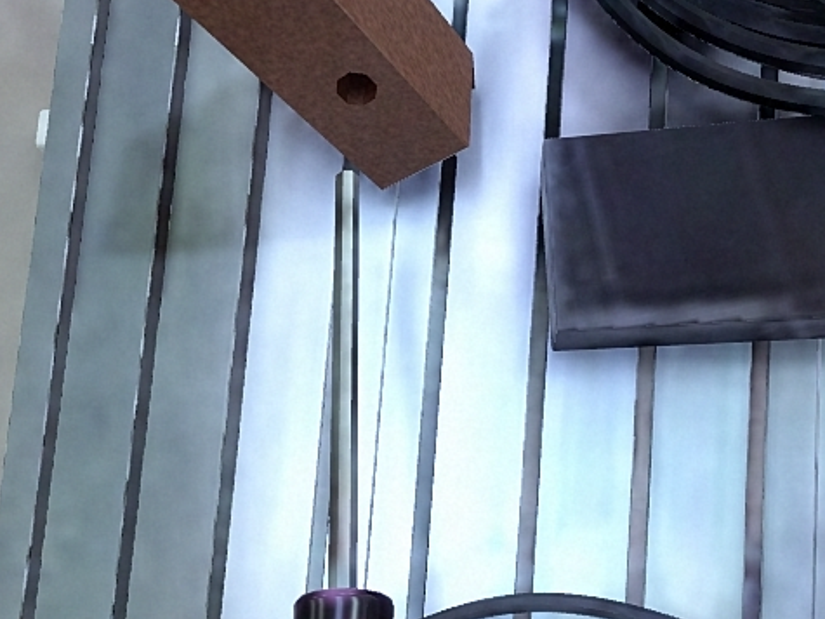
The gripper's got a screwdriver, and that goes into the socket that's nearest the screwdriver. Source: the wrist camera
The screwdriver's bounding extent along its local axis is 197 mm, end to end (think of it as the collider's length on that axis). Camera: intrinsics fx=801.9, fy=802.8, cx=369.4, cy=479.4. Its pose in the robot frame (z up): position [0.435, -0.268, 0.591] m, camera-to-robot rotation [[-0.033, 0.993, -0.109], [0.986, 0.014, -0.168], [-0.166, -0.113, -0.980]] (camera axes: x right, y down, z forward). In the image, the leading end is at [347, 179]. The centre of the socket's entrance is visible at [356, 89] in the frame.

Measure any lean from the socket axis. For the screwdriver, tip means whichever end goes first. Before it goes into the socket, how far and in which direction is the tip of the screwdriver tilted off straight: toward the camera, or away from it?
2° away from the camera
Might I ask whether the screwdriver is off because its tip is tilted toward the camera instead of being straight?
No
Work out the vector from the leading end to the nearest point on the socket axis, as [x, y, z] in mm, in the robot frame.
[0.1, -0.1, -0.4]
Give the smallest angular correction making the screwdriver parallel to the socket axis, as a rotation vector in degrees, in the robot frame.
[1, 1, -4]
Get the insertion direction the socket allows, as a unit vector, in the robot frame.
[-0.97, 0.00, -0.25]
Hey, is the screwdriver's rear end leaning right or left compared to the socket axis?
right
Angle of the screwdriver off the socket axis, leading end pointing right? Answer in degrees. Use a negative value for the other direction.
-4
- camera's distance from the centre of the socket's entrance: 22.3 cm
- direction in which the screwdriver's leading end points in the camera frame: [0.00, -0.93, 0.37]
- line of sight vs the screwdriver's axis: 48°
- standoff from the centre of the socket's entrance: 28.1 mm
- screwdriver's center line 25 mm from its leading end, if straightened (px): [338, 268]
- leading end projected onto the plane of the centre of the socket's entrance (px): [356, 88]
